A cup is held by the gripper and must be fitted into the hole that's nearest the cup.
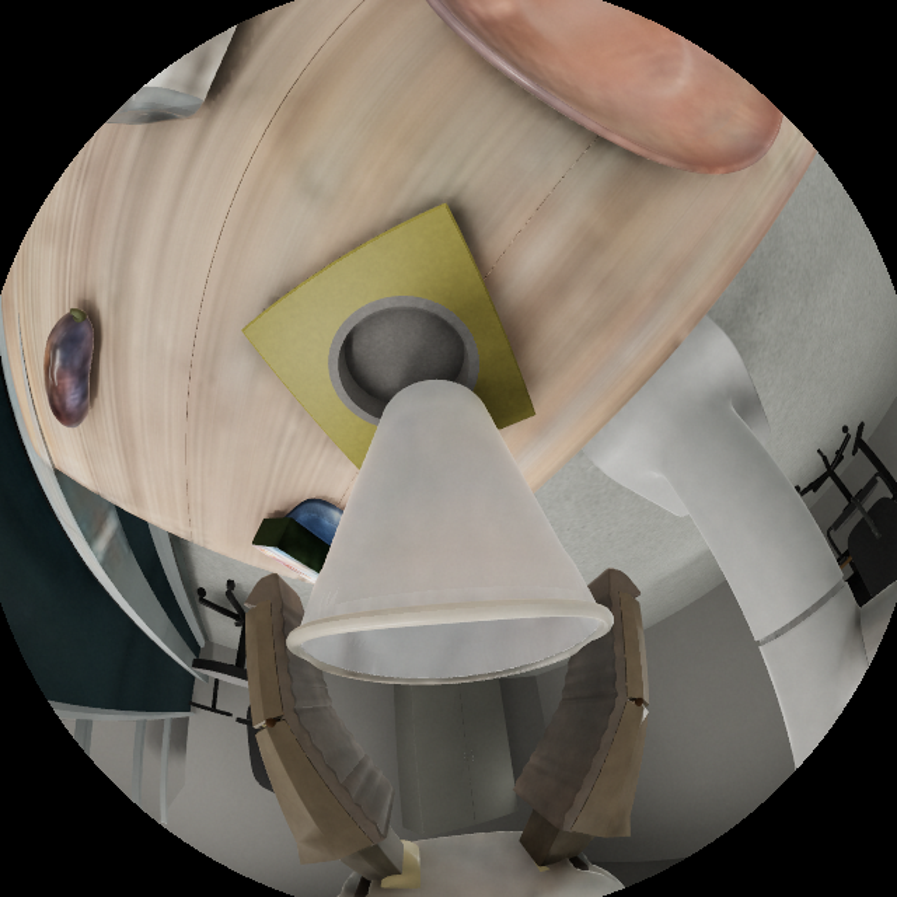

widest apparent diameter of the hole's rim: 131 px
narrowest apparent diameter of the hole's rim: 116 px
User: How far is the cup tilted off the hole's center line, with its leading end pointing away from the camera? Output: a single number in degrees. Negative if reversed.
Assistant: 0
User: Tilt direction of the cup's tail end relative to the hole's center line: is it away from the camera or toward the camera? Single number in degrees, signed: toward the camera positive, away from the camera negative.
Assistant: 0
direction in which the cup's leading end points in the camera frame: [-0.08, -0.67, 0.74]
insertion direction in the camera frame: [-0.09, -0.66, 0.75]
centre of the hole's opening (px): (403, 370)
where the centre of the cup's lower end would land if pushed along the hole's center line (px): (434, 419)
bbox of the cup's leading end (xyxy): [382, 378, 487, 463]
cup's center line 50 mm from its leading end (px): (440, 491)
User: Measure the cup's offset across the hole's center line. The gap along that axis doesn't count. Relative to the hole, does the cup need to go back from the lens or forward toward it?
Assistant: Forward toward the lens, 33 mm.
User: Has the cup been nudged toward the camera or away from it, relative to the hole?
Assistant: Away from it
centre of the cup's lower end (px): (435, 425)
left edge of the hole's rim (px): (338, 373)
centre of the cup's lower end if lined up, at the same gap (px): (403, 374)
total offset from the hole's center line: 37 mm
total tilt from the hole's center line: 1°
